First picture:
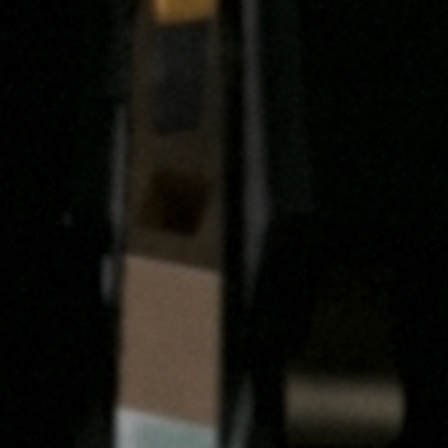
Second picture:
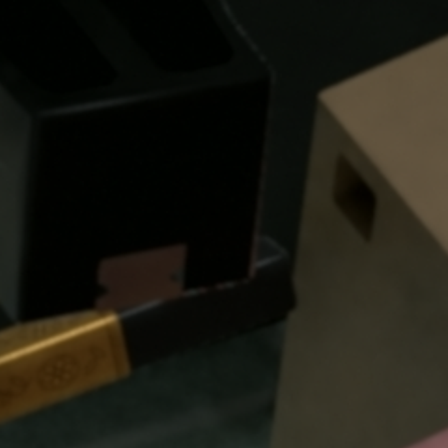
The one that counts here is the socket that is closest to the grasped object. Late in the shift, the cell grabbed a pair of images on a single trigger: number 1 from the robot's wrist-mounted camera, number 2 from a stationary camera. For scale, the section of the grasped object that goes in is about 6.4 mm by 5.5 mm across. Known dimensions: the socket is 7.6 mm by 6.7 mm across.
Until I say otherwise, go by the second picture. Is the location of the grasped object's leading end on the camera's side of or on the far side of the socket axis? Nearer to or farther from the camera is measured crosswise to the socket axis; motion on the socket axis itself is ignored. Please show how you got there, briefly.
The second picture: leading end at [284, 271], socket at [354, 197]
The first picture: leading end at [172, 113], socket at [174, 202]
Let g be the gap along the axis, d the offset away from the second picture's camera, and s the offset downward in the second picture
s ≈ 3.6 mm
In the second picture it looks 8.9 mm out along the axis: 0.91 g + 0.42 d = 8.9
In the first picture it looks 1.2 mm across the axis (right is positive): 0.84 d - 0.55 s = 1.2
Solving: g = 8.0 mm, d = 3.8 mm
Answer: far side

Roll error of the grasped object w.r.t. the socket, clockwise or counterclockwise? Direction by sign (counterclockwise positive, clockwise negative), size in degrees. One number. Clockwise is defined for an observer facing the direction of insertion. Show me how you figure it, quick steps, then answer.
Across its leading end, its midline runs from [278, 241] to [290, 300]
Matched to the socket, that would run from [285, 250] to [283, 291]
So it's rolled about 29° counterclockwise
Answer: 29

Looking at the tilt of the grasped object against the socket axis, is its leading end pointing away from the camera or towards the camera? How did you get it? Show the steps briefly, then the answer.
If it were straight, the grasped object would be seen about 66° from end-on
It's seen about 73° from end-on
Its back end leans 73 - 66 = 7° away from the camera, so its leading end points towards the camera
Answer: towards

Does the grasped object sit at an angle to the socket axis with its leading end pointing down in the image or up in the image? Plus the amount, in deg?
down, 4 degrees
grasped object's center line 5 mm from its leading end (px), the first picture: [174, 82]
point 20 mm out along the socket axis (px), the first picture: [155, 80]
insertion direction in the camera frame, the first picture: [0.08, 0.68, 0.73]
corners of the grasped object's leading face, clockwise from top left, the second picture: [266, 231], [290, 250], [302, 310], [279, 291]
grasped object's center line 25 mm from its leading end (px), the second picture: [44, 360]
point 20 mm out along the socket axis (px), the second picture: [176, 278]
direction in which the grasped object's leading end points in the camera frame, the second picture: [0.89, -0.34, 0.31]
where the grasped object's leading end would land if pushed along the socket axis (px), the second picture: [354, 239]
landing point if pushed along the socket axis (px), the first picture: [179, 160]

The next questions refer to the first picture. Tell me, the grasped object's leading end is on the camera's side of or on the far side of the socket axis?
far side

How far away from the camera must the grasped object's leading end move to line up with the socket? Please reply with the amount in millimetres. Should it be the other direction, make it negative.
-5.1
